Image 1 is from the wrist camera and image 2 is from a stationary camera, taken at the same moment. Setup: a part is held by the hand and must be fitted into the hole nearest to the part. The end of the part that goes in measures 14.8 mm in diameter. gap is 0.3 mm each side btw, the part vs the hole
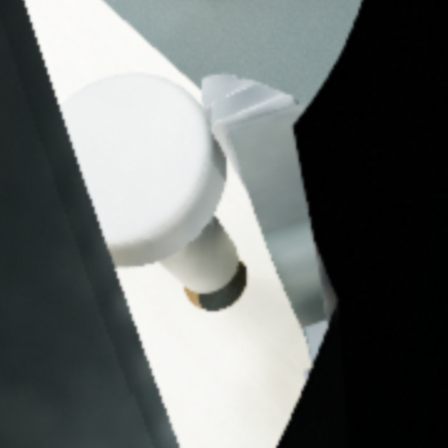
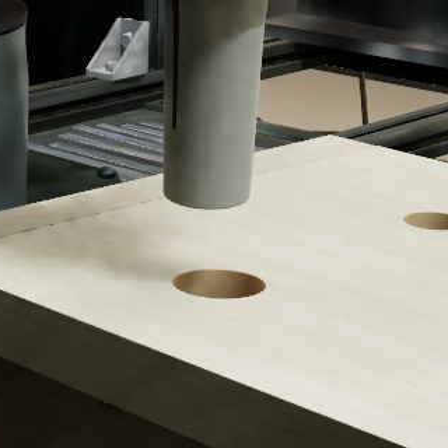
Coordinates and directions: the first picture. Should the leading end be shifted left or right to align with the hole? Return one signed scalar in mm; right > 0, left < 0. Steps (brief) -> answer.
Leading end at [207, 262], hole at [214, 278]
Gap along the axis ≈ 15.4 mm
Pushed straight in, it lands at [226, 278]
Its miss has a component of 11.3 px right
Scale that way ≈ 4.19 px/mm
Offset = 11.3 / 4.19 = 2.7 mm
Answer: -2.7

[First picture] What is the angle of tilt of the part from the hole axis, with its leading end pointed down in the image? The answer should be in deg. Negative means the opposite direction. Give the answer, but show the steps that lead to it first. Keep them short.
Leading end at [207, 262]
50 mm back along its center line: [125, 167]
If it were straight, that would be at [124, 189]
The difference has a component of 22.2 px up in the image
At about 5.4 px/mm, that's 22.2 / 5.4 = 4.1 mm
Its tail end leans asin(4.1 / 50) = 5° that way, so its leading end points down in the image
Answer: 5

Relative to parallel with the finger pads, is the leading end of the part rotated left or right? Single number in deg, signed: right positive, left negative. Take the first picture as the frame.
2

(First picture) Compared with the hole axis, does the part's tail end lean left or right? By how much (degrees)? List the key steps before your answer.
Leading end at [207, 262]
50 mm back along its center line: [125, 167]
If it were straight, that would be at [124, 189]
The difference has a component of 0.8 px right
At about 5.45 px/mm, that's 0.8 / 5.45 = 0.1 mm
Its tail end leans asin(0.1 / 50) = 0° that way
Answer: 0°

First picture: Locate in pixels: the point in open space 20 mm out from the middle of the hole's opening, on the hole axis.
[188, 257]

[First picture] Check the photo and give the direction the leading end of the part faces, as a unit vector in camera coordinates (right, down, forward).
[0.33, 0.54, 0.77]

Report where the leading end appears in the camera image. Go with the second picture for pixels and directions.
[206, 194]

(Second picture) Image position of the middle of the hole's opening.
[219, 283]

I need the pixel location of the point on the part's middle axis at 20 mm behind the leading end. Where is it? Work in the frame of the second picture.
[211, 78]

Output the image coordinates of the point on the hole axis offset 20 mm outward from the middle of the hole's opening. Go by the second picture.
[224, 168]

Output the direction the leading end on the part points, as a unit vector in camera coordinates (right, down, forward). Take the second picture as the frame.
[-0.02, 0.92, 0.38]

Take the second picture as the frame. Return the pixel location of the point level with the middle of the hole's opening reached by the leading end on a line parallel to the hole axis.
[202, 283]
